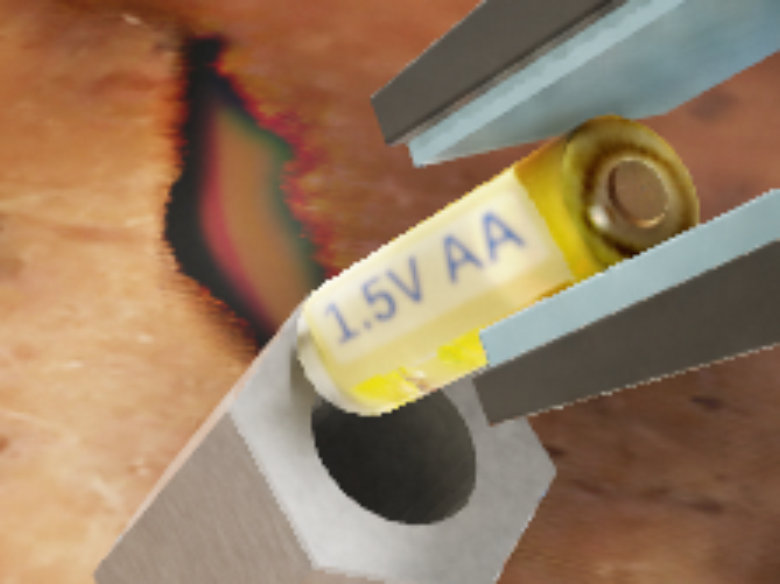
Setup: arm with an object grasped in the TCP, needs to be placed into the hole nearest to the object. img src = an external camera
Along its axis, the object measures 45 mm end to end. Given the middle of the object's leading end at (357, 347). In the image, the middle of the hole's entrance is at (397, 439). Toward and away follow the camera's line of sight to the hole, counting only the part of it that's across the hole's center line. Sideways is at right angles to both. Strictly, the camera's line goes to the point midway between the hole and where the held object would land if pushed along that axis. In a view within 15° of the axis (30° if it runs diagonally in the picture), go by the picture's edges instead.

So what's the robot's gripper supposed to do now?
Swing the object's back end 11° left and 6° away from the camera, pivoting on its leading end. Shift the object 9.3 mm right and 1.6 mm toward the camera. Then guide it straight in.
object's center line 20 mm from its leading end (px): (467, 286)
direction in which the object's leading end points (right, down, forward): [-0.36, 0.25, 0.90]
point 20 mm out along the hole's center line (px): (492, 345)
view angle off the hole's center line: 38°
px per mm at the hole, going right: 10.0
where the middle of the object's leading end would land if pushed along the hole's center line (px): (339, 367)
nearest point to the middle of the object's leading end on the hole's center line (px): (417, 420)
